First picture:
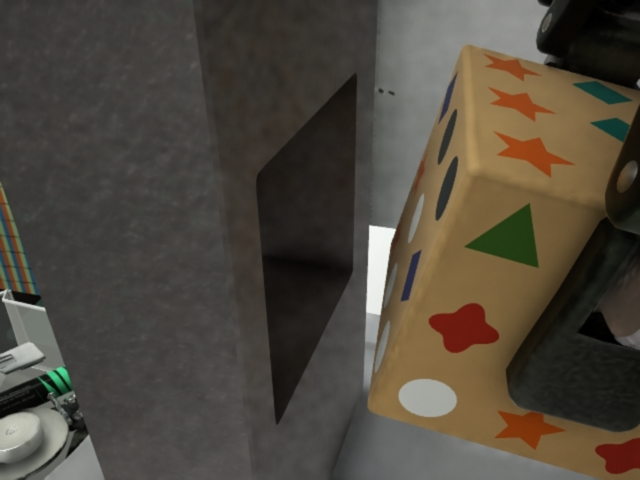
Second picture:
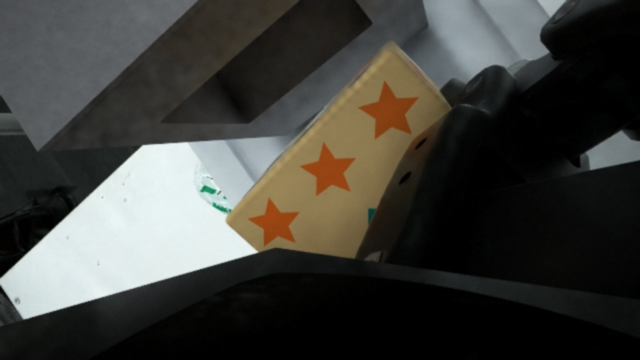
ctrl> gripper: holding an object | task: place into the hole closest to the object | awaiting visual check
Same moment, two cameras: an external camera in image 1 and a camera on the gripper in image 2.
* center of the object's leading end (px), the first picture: (415, 218)
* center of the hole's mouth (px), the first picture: (319, 238)
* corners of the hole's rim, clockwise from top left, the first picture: (357, 70), (352, 272), (276, 428), (255, 175)
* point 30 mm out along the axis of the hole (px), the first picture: (455, 262)
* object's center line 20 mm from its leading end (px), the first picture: (509, 244)
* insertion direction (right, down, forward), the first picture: [-0.95, -0.16, 0.28]
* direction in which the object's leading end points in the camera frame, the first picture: [-0.96, -0.27, 0.03]
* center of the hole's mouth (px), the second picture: (280, 66)
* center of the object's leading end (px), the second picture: (316, 117)
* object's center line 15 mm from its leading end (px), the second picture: (354, 154)
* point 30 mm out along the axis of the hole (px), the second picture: (336, 147)
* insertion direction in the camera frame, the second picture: [-0.57, -0.82, 0.06]
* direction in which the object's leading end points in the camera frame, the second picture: [-0.72, -0.68, -0.12]
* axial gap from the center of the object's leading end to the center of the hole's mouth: 21 mm
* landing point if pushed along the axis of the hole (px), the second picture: (276, 59)
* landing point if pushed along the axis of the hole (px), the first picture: (321, 204)

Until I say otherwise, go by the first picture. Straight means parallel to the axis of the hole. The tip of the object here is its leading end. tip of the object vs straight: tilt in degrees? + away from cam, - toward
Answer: -14.4°

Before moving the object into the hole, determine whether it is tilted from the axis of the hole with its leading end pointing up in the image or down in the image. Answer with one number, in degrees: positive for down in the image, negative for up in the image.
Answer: -6.7

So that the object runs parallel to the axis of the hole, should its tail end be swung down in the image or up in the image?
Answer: up

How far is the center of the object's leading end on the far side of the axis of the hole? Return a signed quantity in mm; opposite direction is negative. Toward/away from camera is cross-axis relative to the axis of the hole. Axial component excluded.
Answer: -2

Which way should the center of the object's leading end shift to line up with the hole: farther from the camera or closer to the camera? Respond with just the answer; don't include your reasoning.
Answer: farther

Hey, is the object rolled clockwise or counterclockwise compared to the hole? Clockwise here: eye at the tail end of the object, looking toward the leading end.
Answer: counterclockwise

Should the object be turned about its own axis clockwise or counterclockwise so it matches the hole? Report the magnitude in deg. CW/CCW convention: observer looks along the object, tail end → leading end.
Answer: 2.1 degrees clockwise
